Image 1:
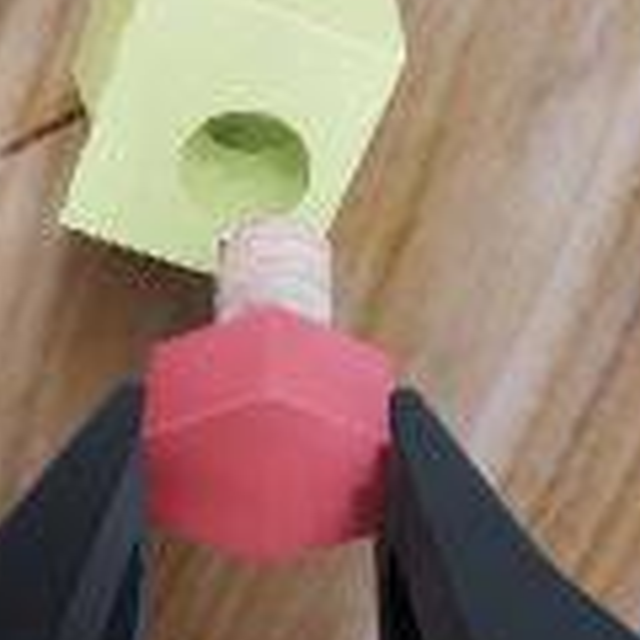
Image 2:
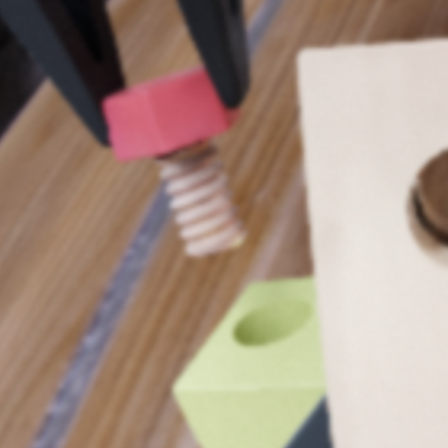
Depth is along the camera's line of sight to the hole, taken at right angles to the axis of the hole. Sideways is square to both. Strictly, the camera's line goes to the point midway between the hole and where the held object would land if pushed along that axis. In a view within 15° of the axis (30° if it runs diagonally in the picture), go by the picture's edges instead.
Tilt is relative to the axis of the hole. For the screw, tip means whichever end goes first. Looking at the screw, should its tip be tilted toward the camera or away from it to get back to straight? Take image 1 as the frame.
away
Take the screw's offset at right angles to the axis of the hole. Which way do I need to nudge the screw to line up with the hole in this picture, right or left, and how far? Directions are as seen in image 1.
Left, 4.0 mm
